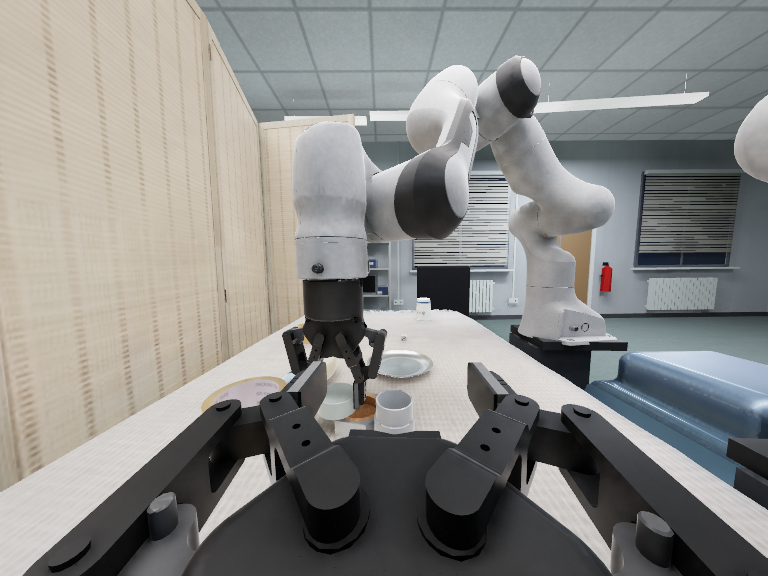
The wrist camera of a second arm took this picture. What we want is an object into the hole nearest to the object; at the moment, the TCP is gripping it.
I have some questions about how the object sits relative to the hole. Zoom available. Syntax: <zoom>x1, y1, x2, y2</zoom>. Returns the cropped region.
<zoom>260, 310, 420, 470</zoom>
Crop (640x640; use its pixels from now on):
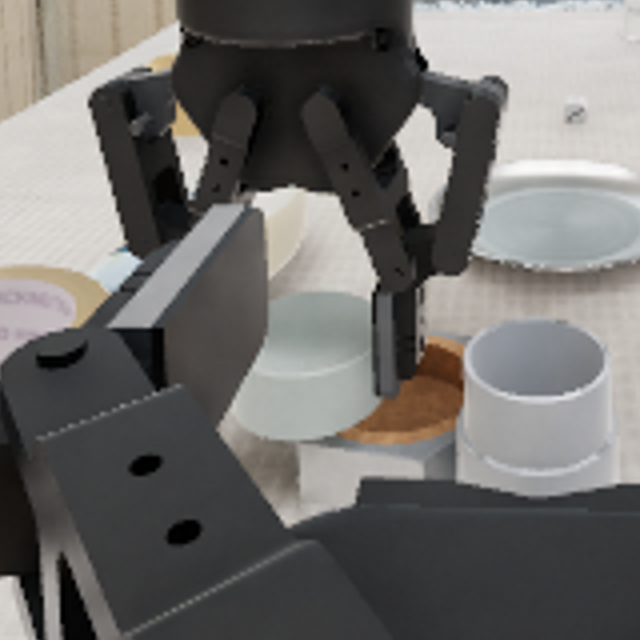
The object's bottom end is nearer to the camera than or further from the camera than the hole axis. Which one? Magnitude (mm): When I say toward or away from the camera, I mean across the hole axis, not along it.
Can't tell exactly from this view: somewhere between 10.0 mm nearer and 1.0 mm further. A closer look or another angle would help.
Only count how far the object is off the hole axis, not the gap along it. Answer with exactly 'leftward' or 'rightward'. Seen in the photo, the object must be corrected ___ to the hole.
rightward
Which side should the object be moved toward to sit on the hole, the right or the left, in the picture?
right
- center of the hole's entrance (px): (398, 383)
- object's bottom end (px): (310, 390)
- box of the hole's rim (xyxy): [322, 341, 474, 433]
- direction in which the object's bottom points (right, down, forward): [0.01, 0.99, 0.11]
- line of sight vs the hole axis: 58°
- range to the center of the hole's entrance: 36.5 cm
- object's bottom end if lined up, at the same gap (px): (398, 371)
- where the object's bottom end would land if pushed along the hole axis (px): (310, 402)
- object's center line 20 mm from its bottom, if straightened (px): (308, 334)
